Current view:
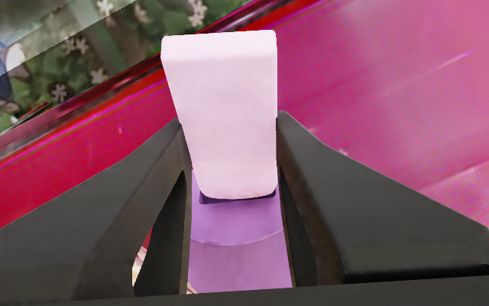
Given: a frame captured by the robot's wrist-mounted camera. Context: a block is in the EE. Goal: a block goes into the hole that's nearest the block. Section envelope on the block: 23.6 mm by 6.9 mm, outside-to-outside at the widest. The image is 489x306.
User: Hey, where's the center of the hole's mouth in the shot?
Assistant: x=237, y=193

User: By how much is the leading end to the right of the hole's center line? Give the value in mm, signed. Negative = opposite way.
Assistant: 0.8

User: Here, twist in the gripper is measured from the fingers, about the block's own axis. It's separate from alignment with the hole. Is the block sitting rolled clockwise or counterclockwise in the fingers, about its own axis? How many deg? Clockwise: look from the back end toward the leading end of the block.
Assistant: clockwise, 1 degree

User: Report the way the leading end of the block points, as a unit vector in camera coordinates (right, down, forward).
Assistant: [0.06, 0.51, 0.86]

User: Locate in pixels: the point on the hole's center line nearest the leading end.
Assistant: x=236, y=190

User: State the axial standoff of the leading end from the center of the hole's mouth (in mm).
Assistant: 1.3 mm

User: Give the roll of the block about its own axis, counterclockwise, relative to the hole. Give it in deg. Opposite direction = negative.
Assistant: -1

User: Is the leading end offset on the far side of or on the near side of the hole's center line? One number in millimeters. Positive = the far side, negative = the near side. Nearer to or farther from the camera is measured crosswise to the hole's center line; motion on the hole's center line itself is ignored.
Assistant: -0.6

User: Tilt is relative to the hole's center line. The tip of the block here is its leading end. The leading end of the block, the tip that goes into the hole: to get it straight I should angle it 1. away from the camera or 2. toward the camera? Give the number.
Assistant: 2

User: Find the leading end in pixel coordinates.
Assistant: x=239, y=190
